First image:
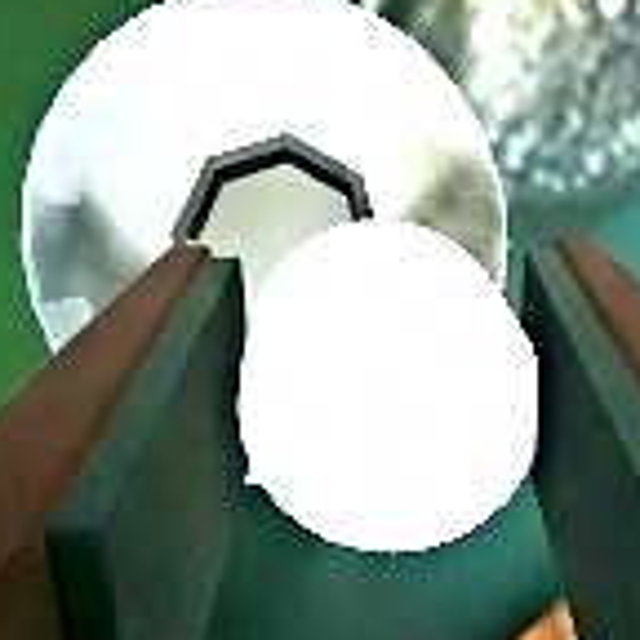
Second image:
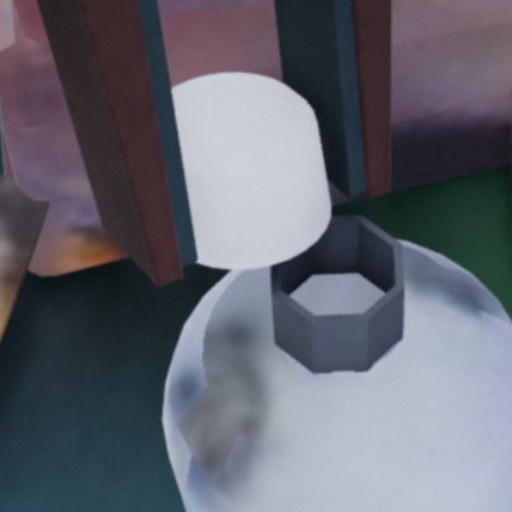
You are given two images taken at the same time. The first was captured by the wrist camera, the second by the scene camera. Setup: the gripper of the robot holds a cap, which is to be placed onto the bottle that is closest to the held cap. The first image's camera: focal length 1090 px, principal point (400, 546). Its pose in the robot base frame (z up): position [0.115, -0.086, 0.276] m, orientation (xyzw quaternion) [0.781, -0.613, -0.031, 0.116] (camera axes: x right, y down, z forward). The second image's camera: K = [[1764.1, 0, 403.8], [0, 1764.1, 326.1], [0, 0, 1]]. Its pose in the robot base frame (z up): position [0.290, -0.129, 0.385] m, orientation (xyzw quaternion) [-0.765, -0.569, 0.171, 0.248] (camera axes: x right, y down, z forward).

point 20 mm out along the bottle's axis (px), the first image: (275, 236)
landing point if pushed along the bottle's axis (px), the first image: (374, 353)
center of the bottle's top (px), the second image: (337, 266)
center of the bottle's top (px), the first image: (278, 246)
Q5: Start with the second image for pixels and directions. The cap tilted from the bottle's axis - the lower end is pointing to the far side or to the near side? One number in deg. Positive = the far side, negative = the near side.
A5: -12
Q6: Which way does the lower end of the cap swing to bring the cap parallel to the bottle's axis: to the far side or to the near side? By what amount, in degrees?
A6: far side, 12 deg
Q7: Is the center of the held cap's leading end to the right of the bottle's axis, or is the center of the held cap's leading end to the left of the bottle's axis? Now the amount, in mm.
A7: left, 15 mm
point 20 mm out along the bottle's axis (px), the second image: (335, 189)
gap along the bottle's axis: 8 mm
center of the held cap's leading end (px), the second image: (245, 213)
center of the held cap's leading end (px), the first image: (380, 357)
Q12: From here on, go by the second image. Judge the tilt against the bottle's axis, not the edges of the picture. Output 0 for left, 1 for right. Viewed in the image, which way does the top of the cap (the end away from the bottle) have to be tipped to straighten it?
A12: 1
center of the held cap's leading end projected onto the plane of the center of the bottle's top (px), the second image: (248, 244)
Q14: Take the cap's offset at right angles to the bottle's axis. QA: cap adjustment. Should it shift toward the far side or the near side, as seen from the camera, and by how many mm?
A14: Near side, 6 mm
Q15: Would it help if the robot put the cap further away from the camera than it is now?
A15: No
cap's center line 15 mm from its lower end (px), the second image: (236, 139)
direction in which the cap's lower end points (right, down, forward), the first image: [-0.02, -0.41, 0.91]
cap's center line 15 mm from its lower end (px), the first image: (381, 398)
